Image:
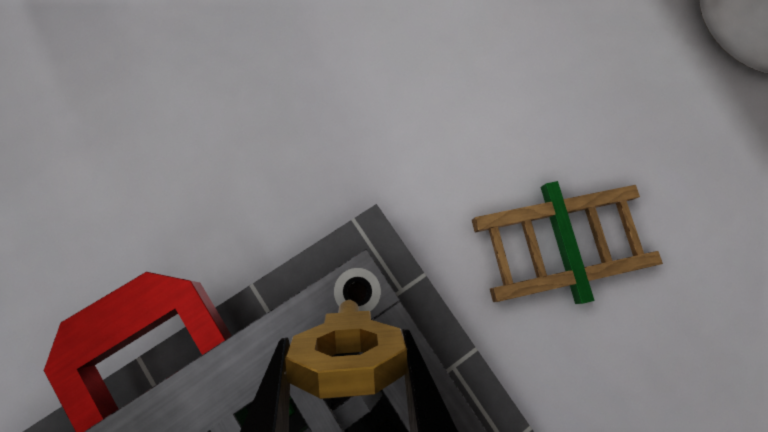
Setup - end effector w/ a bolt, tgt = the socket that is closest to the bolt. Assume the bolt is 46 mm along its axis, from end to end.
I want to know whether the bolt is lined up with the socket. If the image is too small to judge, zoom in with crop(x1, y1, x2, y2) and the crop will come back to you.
crop(290, 260, 400, 370)
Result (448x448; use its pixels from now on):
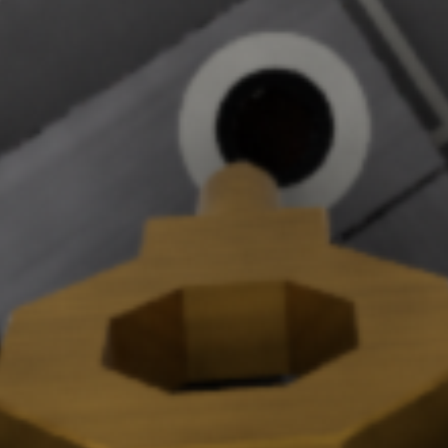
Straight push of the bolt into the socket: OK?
Not yet. Tilt the bolt's top 20 degrees toward the top of the picture, pivoting on its leading end. Move the bolt 2.7 mm to the right and 4.5 mm toward the top of the picture. Then slide it straight in.
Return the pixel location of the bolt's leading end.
(240, 185)
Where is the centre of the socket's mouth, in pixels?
(274, 128)
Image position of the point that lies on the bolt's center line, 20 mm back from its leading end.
(237, 293)
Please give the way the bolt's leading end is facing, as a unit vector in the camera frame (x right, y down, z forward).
[-0.07, -0.14, 0.99]
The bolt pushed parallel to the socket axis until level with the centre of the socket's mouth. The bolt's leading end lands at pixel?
(239, 186)
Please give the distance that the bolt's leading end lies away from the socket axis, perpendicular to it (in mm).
5.3
